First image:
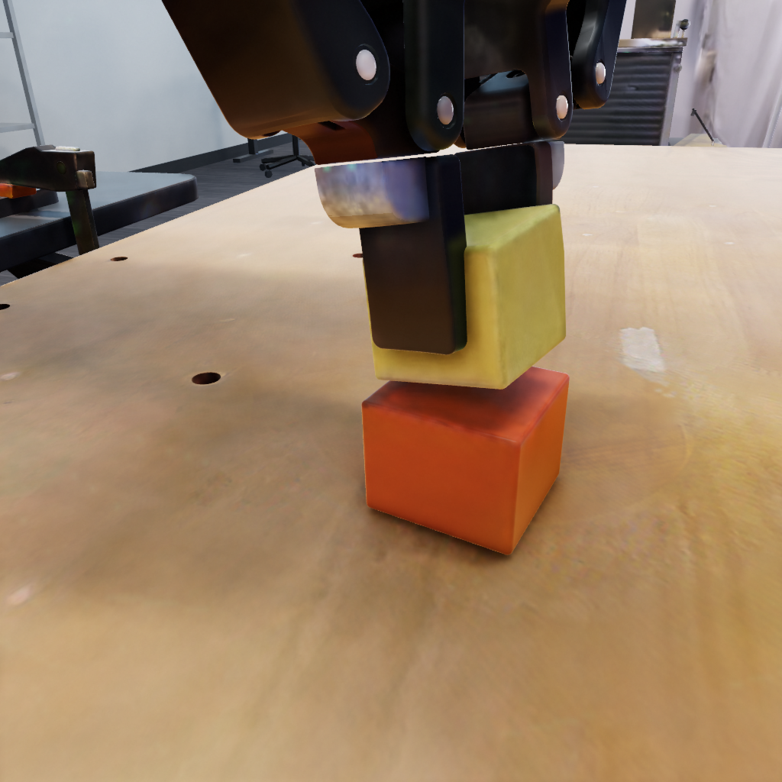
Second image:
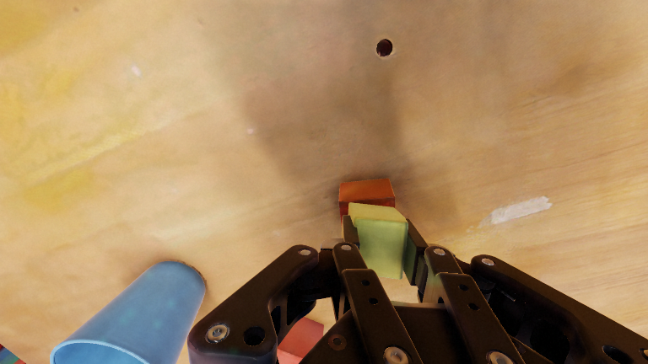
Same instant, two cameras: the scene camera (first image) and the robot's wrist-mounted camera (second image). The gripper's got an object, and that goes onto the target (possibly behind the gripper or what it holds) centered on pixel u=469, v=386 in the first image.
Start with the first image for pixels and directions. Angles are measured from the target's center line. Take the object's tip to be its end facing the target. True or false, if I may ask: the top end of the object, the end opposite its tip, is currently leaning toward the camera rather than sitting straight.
False

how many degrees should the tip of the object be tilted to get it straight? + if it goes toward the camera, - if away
-4°

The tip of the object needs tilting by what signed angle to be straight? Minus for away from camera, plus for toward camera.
-4°

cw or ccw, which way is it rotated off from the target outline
cw

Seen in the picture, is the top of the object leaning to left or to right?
left

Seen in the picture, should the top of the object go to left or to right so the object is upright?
right

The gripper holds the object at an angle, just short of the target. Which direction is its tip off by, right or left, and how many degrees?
Right, 12 degrees
